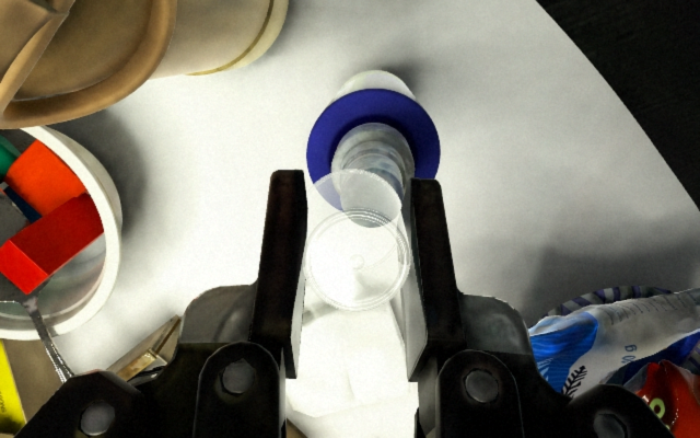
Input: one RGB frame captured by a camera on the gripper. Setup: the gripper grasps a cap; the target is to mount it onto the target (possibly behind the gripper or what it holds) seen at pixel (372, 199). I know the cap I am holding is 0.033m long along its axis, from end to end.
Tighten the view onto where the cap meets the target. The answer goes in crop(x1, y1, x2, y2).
crop(240, 120, 470, 350)
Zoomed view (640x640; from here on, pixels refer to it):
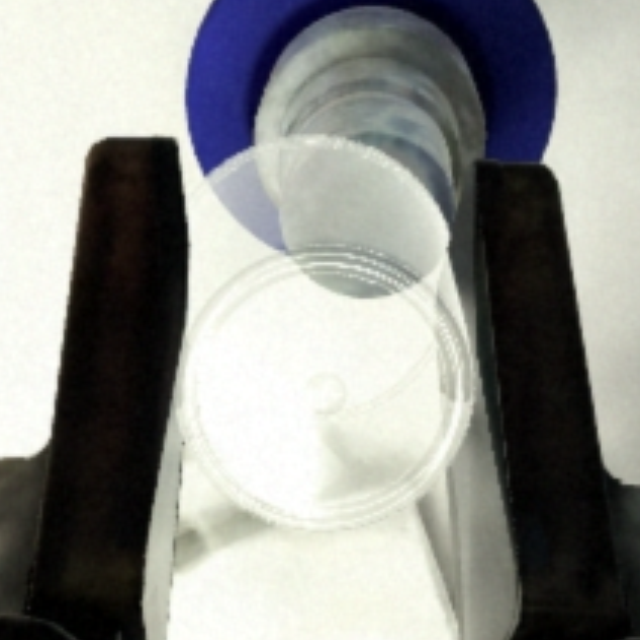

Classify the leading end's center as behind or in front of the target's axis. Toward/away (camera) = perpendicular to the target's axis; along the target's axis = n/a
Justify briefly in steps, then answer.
Leading end at (310, 281), target at (368, 220)
Gap along the axis ≈ 10.0 mm
Pushed straight on, it lands at (314, 246)
Its miss has a component of 29.9 px away from the viewer
Scale that way ≈ 9.56 px/mm
Offset = 29.9 / 9.56 = 3.1 mm
=> behind

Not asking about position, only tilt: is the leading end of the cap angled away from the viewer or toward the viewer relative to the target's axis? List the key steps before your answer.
If it were straight, the cap would be seen about 21° from end-on
It's seen about 14° from end-on
Its back end leans 21 - 14 = 7° toward the viewer, so its leading end points away from the viewer
=> away

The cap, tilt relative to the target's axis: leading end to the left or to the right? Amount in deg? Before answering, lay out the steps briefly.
Leading end at (310, 281)
30 mm back along its center line: (323, 381)
If it were straight, that would be at (292, 428)
The difference has a component of 28.0 px to the right
At about 14.02 px/mm, that's 28.0 / 14.02 = 2.0 mm
Its back end leans asin(2.0 / 30) = 4° that way, so its leading end points to the left
=> 4 degrees left
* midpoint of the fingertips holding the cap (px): (320, 221)
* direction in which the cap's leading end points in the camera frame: [-0.03, -0.23, 0.97]
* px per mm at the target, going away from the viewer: 9.6
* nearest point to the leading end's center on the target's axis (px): (368, 253)
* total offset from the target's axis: 6.1 mm
